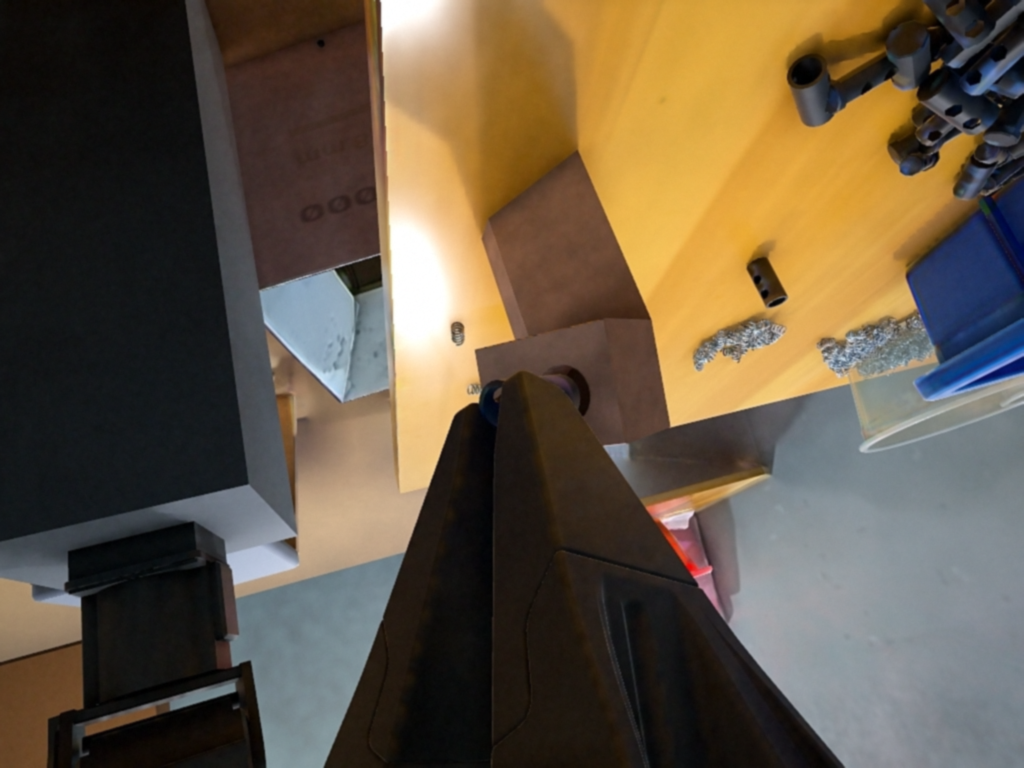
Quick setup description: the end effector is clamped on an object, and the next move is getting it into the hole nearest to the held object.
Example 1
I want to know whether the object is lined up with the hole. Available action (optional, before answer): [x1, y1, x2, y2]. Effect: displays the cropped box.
[430, 290, 620, 480]
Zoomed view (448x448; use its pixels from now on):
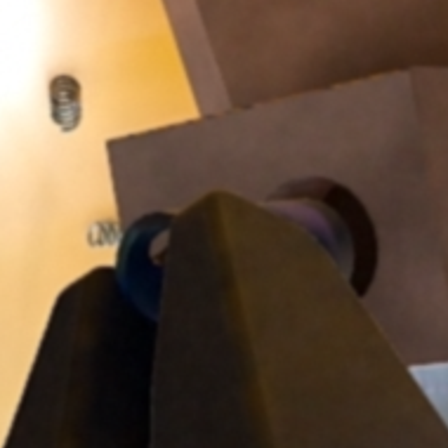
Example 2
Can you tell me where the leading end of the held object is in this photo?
(311, 253)
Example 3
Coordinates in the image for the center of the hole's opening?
(312, 247)
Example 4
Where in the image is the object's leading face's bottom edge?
(320, 306)
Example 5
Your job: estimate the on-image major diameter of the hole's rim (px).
145
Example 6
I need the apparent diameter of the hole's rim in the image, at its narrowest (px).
125
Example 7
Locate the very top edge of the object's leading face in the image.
(301, 199)
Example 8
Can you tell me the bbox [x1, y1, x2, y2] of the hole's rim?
[251, 175, 378, 319]
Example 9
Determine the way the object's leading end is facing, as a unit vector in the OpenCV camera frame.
[0.63, -0.06, 0.77]
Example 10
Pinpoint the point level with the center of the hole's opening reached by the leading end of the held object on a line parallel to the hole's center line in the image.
(340, 247)
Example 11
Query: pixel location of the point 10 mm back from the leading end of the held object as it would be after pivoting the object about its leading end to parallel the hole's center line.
(242, 266)
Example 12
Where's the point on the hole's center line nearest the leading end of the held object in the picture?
(282, 253)
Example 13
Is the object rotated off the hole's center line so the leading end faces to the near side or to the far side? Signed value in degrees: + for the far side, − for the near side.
-5
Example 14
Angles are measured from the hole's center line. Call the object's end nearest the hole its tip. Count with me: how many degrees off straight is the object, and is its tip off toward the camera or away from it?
5 degrees, toward the camera.
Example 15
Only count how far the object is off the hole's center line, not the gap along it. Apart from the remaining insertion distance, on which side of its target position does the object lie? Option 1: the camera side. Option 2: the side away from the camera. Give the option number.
1
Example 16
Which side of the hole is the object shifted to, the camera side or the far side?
The camera side, 2.6 mm.
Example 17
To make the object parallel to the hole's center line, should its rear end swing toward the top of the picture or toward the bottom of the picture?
Down
